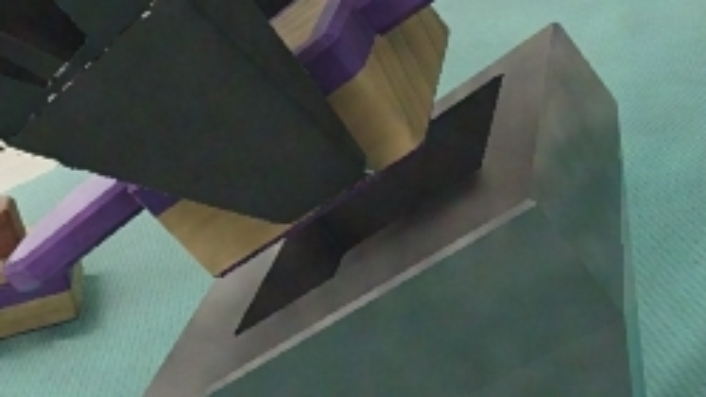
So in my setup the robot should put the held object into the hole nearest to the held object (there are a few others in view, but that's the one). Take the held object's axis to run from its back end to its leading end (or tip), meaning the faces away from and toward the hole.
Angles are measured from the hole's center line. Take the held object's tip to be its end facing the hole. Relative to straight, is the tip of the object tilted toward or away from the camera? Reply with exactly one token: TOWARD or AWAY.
AWAY
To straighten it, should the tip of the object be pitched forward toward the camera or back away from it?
The tip should be pitched forward toward the camera.
